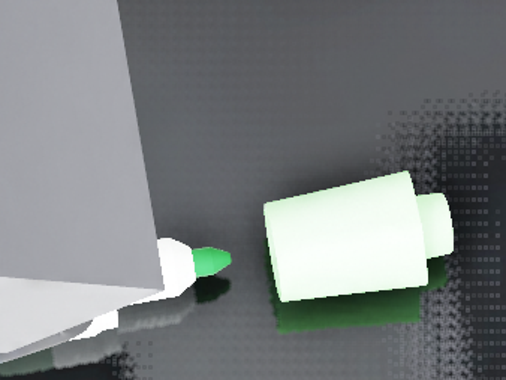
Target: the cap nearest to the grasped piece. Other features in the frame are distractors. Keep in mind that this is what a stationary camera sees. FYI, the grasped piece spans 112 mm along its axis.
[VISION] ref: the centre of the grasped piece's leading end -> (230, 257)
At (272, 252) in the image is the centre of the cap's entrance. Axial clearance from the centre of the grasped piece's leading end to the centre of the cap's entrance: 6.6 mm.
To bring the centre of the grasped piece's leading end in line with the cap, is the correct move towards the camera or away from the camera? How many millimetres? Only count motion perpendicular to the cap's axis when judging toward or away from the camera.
Hard to tell from this view: somewhere between 16.0 mm towards and 1.0 mm away. A closer look or another angle would help.
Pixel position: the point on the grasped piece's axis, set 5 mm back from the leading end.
(199, 262)
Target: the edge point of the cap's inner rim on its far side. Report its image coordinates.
(270, 253)
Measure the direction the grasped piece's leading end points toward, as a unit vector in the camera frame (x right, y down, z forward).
[0.98, -0.16, 0.11]
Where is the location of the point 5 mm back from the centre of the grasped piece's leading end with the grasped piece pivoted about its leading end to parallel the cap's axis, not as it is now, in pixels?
(199, 263)
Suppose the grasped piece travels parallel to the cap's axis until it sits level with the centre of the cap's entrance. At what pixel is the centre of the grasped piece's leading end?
(271, 250)
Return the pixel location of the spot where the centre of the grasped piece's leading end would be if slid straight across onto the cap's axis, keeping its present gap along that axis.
(231, 259)
